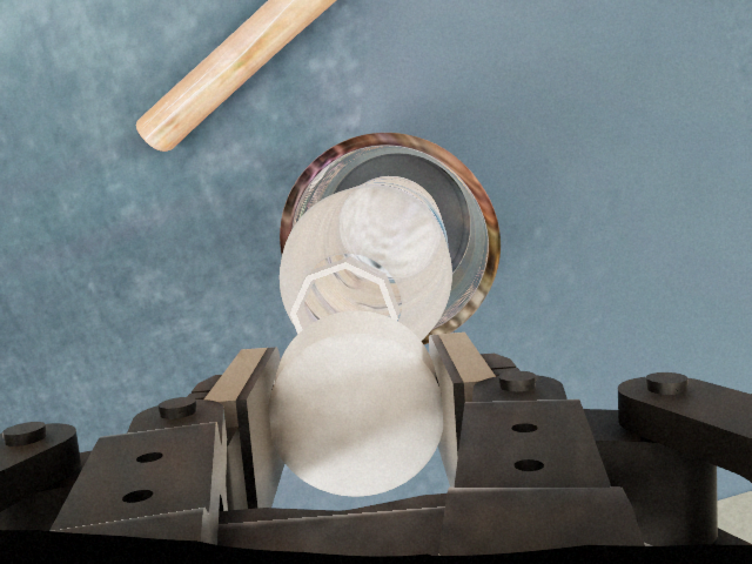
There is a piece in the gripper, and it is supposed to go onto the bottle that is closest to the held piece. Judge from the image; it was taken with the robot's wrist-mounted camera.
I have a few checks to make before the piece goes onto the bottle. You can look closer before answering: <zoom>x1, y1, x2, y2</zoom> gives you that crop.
<zoom>230, 190, 520, 480</zoom>
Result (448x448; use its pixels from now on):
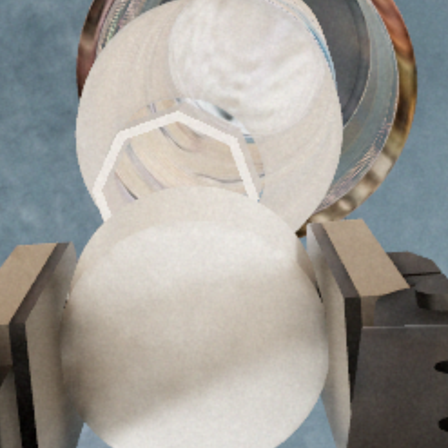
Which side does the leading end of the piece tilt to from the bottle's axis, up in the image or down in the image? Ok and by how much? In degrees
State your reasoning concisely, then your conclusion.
Leading end at [194, 304]
10 mm back along its center line: [194, 339]
If it were straight, that would be at [186, 331]
The difference has a component of 8.0 px down in the image
At about 8.44 px/mm, that's 8.0 / 8.44 = 0.9 mm
Its tail end leans asin(0.9 / 10) = 5° that way, so its leading end points up in the image
Answer: Up, 5°
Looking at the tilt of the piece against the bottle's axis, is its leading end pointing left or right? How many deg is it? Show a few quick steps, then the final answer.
Leading end at [194, 304]
10 mm back along its center line: [194, 339]
If it were straight, that would be at [186, 331]
The difference has a component of 7.9 px right
At about 8.75 px/mm, that's 7.9 / 8.75 = 0.9 mm
Its tail end leans asin(0.9 / 10) = 5° that way, so its leading end points left
Answer: Left, 5°
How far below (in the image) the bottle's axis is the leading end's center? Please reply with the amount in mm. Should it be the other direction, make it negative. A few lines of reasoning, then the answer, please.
Leading end at [194, 304], bottle at [175, 194]
Gap along the axis ≈ 33.0 mm
Pushed straight on, it lands at [215, 239]
Its miss has a component of 44.8 px down in the image
Scale that way ≈ 6.49 px/mm
Offset = 44.8 / 6.49 = 6.9 mm
Answer: 6.9
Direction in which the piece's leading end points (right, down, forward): [-0.02, -0.25, 0.97]
